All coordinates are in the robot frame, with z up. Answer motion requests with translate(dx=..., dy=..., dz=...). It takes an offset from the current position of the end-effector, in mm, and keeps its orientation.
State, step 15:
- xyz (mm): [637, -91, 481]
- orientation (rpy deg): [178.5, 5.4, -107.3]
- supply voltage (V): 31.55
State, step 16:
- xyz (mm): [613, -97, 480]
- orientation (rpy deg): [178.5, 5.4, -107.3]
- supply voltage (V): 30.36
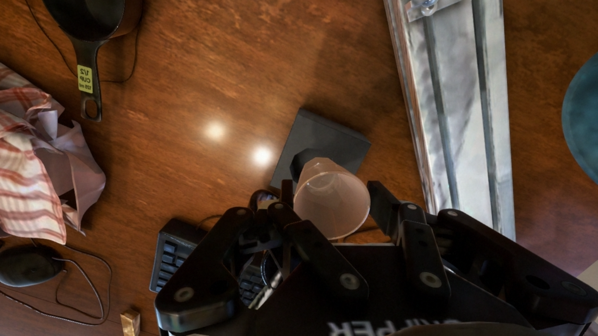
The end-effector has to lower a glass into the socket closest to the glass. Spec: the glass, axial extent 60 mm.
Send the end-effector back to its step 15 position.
translate(dx=24, dy=6, dz=1)

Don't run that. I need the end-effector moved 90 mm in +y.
translate(dx=0, dy=90, dz=0)
